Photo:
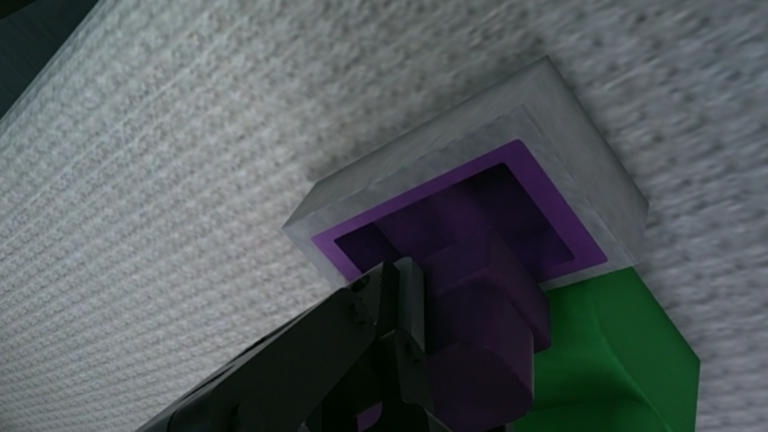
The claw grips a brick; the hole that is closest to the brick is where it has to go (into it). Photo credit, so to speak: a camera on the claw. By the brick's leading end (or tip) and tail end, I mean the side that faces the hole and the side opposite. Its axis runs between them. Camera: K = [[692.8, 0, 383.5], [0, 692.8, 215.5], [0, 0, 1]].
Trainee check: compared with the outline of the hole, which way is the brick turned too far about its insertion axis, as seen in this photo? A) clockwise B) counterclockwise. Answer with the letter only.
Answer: A

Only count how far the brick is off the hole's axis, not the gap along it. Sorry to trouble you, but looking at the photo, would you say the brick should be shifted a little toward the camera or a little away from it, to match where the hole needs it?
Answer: toward

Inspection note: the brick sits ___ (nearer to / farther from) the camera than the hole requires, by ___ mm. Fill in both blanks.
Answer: Farther from, 15.4 mm

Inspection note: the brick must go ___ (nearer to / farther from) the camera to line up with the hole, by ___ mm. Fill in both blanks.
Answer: Nearer to, 15.4 mm

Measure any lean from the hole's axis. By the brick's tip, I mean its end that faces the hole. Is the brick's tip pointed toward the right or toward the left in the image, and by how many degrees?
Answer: Toward the left, 10°

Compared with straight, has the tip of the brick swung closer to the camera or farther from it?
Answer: farther

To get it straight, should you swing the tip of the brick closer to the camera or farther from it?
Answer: closer
